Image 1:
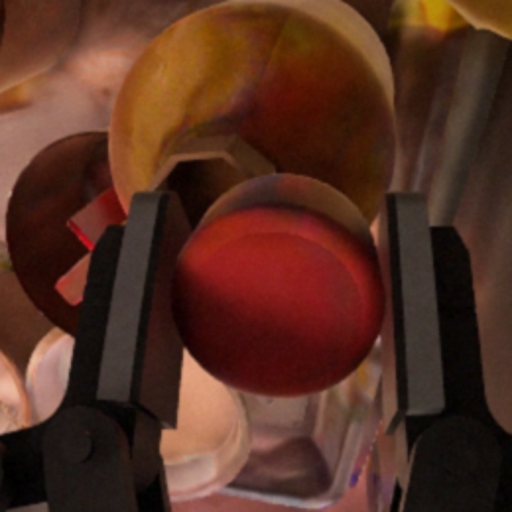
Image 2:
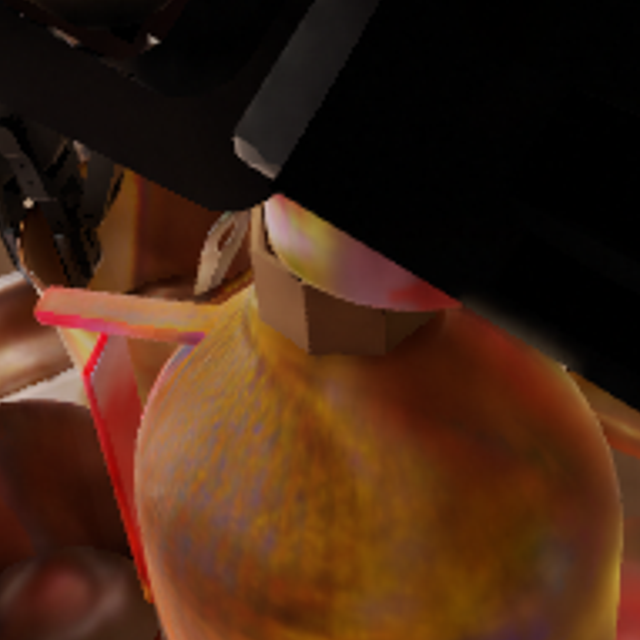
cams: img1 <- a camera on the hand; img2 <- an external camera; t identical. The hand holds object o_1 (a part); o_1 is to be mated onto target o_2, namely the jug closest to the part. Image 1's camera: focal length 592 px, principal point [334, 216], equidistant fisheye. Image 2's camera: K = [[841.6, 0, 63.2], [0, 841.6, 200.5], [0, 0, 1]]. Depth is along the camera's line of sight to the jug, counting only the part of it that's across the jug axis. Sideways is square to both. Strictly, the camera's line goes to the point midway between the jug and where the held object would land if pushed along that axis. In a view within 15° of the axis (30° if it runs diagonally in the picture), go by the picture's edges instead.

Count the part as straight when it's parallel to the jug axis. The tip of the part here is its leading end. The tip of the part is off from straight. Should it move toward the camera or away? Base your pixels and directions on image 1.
toward

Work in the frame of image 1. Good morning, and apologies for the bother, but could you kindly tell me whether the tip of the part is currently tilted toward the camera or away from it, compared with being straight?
Away
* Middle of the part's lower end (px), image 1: [284, 262]
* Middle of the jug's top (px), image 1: [206, 216]
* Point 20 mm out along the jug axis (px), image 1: [184, 253]
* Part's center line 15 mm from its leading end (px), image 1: [279, 295]
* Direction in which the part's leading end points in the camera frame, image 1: [-0.02, -0.30, 0.95]
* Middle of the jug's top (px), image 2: [338, 222]
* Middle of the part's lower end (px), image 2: [400, 224]
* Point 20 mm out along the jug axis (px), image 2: [332, 120]
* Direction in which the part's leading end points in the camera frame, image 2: [0.20, 0.79, 0.58]
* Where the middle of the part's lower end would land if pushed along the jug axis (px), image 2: [401, 292]
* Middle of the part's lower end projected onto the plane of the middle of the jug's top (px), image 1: [289, 238]
